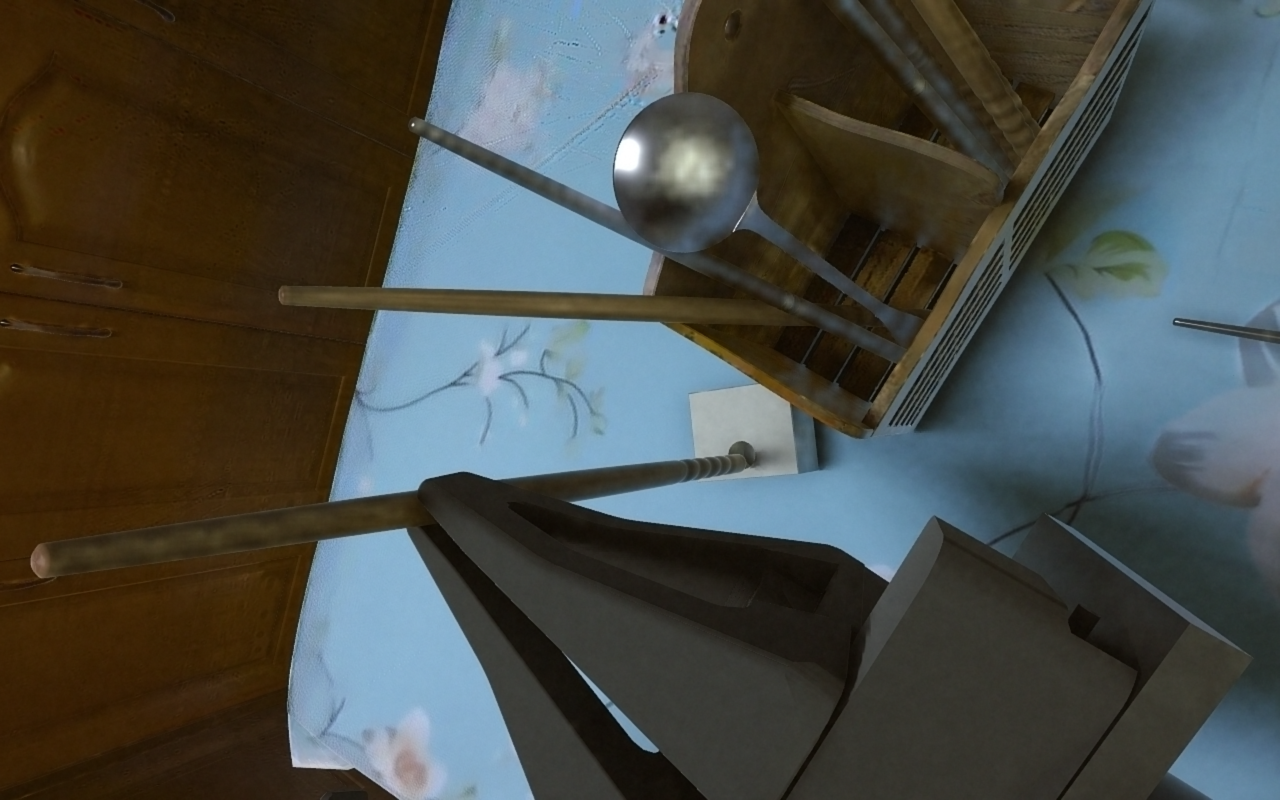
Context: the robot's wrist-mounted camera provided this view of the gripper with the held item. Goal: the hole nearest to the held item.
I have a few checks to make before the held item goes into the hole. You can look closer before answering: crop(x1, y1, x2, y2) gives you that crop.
crop(680, 410, 780, 510)
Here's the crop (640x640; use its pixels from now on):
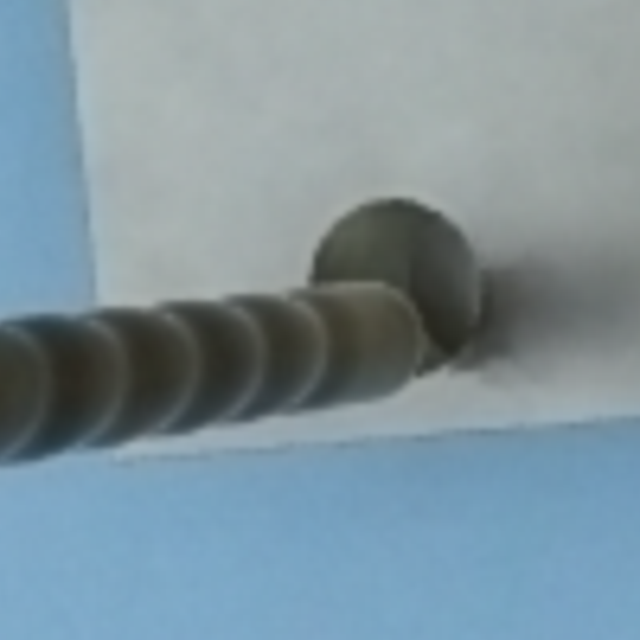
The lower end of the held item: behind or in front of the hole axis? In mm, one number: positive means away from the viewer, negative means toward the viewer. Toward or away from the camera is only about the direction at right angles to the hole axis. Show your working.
Leading end at (370, 340), hole at (394, 289)
Gap along the axis ≈ 12.2 mm
Pushed straight in, it lands at (431, 334)
Its miss has a component of 32.3 px toward the viewer
Scale that way ≈ 14.22 px/mm
Offset = 32.3 / 14.22 = 2.3 mm
=> -2.3
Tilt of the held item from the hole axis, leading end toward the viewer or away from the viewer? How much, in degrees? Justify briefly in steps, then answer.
If it were straight, the held item would be seen about 20° from end-on
It's seen about 19° from end-on
Its tail end leans 20 - 19 = 1° toward the viewer, so its leading end points away from the viewer
=> away, 1°
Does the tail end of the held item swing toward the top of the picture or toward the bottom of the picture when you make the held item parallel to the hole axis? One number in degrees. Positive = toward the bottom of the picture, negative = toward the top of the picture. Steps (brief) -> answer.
Leading end at (370, 340)
50 mm back along its center line: (79, 379)
If it were straight, that would be at (63, 371)
The difference has a component of 9.4 px toward the bottom of the picture
At about 18.38 px/mm, that's 9.4 / 18.38 = 0.5 mm
Its tail end leans asin(0.5 / 50) = 1° that way, so its leading end points toward the top of the picture
=> -1
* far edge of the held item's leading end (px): (313, 345)
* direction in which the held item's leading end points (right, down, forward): [0.44, 0.04, 0.90]
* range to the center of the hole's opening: 30.7 cm
